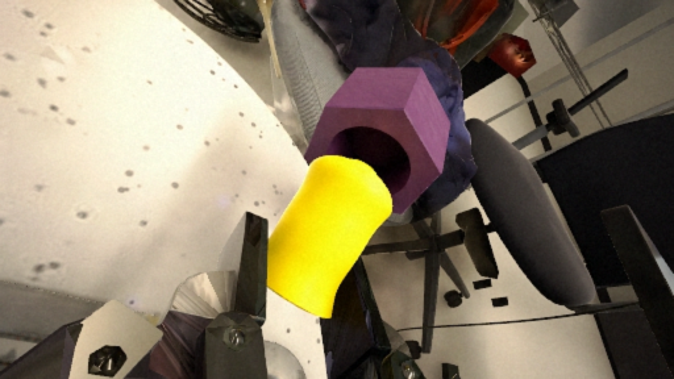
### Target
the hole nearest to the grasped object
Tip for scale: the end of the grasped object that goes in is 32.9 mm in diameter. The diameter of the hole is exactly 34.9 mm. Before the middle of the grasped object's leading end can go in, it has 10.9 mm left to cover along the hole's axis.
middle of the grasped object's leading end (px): (364, 166)
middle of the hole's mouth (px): (366, 165)
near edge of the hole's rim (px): (383, 131)
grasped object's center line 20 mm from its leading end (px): (334, 212)
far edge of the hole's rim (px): (353, 192)
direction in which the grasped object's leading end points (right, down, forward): [0.53, -0.82, 0.19]
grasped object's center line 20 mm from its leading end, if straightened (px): (346, 203)
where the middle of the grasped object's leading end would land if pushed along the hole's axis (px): (372, 149)
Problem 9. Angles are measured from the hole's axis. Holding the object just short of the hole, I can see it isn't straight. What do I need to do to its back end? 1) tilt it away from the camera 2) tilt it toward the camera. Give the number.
2
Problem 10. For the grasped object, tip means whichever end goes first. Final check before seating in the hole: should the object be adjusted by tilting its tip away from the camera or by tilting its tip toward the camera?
It should be adjusted by tilting its tip 33° away from the camera.
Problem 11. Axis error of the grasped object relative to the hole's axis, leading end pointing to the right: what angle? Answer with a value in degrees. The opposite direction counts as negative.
7
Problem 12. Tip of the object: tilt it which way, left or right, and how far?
7° to the left
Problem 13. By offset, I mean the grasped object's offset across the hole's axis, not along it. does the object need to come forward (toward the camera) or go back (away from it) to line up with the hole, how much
back, 8.2 mm
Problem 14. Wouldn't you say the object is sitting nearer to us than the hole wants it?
Yes
